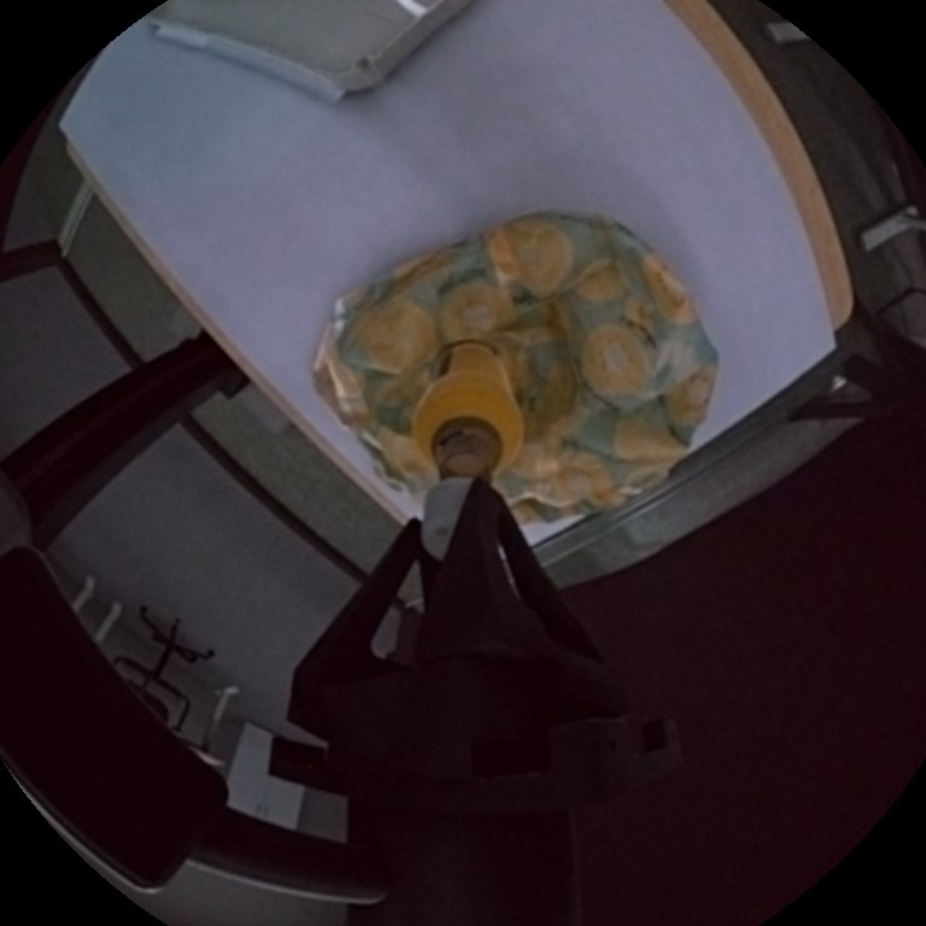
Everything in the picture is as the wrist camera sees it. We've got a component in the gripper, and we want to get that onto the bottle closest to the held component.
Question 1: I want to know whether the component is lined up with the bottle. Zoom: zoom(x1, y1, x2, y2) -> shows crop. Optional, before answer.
zoom(400, 410, 540, 550)
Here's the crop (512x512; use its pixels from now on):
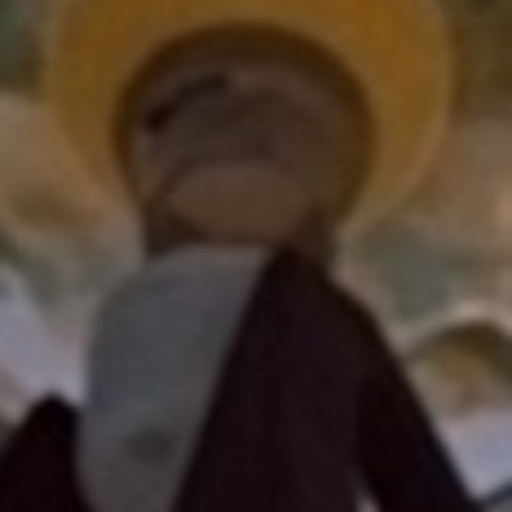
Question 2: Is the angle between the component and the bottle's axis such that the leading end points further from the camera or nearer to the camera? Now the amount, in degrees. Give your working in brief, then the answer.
If it were straight, the component would be seen about 39° from end-on
It's seen about 47° from end-on
Its tail end leans 47 - 39 = 8° further from the camera, so its leading end points nearer to the camera
Final answer: nearer, 8°
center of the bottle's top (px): [239, 238]
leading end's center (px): [230, 348]
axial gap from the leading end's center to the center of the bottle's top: 21.1 mm
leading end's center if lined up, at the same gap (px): [233, 346]
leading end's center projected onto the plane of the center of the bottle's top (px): [235, 240]
